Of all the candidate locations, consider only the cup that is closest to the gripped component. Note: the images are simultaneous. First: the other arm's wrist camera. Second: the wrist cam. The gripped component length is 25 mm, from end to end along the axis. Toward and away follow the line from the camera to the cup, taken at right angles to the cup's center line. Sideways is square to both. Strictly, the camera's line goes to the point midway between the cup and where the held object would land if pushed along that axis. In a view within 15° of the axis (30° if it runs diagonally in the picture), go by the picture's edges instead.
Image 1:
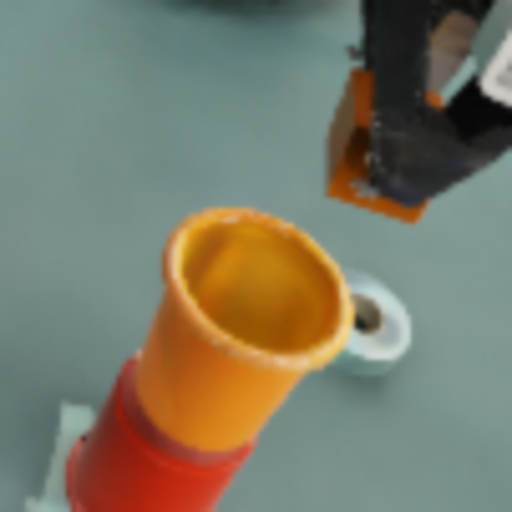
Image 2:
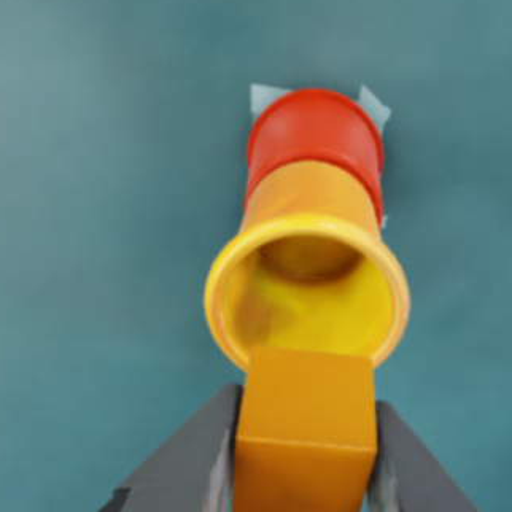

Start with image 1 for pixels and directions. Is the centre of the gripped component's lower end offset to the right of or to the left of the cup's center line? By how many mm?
11.8 mm right
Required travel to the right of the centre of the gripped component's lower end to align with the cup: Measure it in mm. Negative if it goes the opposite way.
-11.8
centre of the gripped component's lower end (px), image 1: (370, 180)
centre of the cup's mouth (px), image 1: (262, 280)
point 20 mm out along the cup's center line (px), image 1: (286, 236)
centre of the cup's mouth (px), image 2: (307, 314)
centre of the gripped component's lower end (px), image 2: (306, 392)
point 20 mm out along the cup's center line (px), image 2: (305, 356)
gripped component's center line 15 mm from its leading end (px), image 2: (302, 446)
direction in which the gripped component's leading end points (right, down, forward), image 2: [-0.02, -0.64, 0.77]
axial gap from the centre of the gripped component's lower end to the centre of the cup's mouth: 49.5 mm
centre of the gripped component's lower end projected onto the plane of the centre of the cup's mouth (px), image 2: (310, 276)
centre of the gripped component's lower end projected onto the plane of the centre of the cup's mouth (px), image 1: (302, 293)
